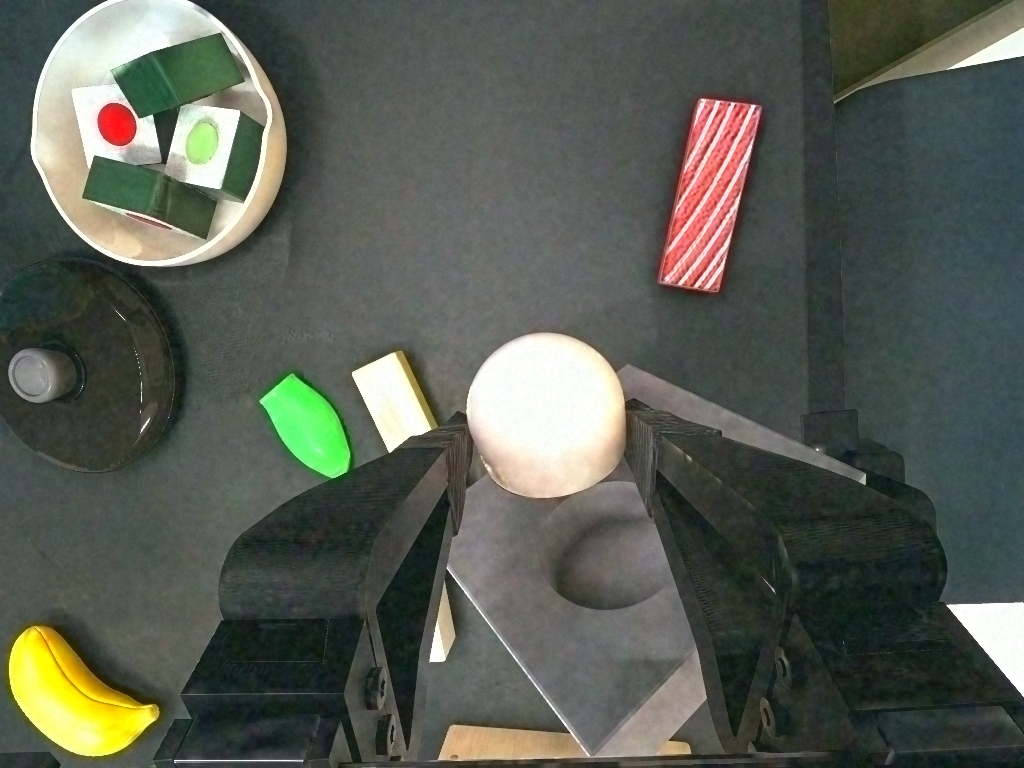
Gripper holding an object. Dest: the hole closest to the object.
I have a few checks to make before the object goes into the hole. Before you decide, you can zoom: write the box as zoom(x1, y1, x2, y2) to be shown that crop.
zoom(280, 268, 780, 768)
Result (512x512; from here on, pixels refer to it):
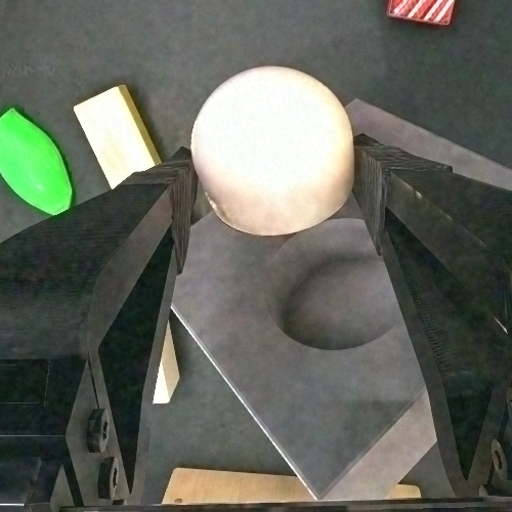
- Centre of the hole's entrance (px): (336, 277)
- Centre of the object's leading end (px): (281, 185)
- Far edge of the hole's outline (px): (314, 224)
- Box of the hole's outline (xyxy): [264, 218, 415, 350]
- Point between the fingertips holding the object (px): (273, 155)
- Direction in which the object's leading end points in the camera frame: [0.22, 0.81, 0.54]
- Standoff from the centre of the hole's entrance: 29.4 mm
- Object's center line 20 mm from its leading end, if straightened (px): (256, 127)
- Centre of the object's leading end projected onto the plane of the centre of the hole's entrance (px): (310, 255)

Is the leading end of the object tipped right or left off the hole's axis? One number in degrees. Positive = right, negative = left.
-7

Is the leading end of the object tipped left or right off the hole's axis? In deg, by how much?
7° left

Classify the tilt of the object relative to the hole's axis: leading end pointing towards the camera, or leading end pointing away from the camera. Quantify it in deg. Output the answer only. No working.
2° towards

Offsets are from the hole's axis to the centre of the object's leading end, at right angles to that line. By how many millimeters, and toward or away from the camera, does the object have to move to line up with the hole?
10.1 mm toward the camera.

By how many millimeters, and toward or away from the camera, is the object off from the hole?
10.1 mm away from the camera.
